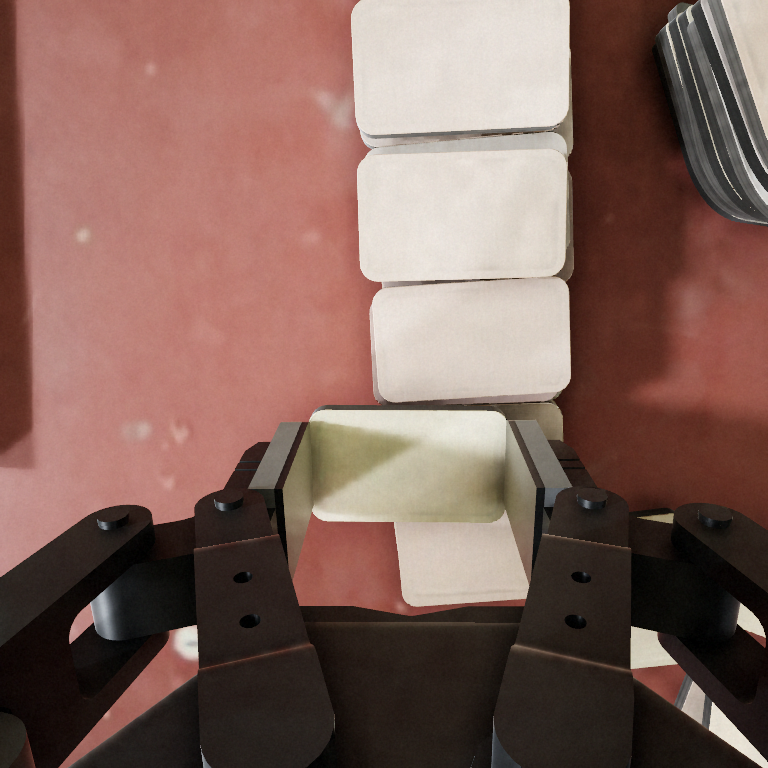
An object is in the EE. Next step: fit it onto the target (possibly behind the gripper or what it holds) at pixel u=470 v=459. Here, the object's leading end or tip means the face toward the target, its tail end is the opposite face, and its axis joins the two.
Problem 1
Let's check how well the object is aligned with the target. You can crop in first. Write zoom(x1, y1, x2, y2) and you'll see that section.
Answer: zoom(40, 200, 510, 670)
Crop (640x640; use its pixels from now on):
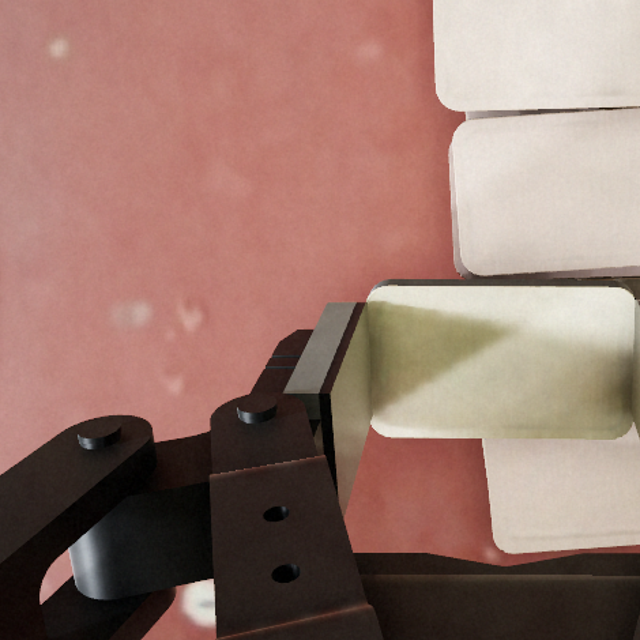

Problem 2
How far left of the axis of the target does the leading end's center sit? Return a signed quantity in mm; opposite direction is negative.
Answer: +15.7

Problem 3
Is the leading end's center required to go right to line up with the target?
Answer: yes

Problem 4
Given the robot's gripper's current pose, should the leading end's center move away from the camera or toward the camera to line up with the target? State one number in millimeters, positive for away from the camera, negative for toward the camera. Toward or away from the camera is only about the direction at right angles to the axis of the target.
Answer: +5.1

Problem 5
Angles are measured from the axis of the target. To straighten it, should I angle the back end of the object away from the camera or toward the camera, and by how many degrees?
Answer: Toward the camera, 3.5 degrees

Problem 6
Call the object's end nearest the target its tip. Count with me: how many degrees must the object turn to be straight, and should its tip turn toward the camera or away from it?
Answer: 3.5 degrees, away from the camera.

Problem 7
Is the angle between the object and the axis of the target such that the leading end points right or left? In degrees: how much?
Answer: right, 0.7 degrees

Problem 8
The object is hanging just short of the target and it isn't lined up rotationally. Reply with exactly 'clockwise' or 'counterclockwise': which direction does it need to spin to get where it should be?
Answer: counterclockwise

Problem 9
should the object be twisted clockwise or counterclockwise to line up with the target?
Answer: counterclockwise

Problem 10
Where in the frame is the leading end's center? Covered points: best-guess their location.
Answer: (500, 354)

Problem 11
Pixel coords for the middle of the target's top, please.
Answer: (586, 352)

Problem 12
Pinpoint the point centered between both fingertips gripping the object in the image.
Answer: (501, 361)

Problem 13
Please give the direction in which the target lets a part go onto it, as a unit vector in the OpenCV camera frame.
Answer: [0.03, -0.17, 0.98]

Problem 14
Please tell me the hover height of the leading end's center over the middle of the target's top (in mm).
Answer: 8.6 mm

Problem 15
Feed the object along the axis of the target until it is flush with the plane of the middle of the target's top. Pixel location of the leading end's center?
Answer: (500, 342)

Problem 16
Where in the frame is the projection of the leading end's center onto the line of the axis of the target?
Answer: (590, 366)
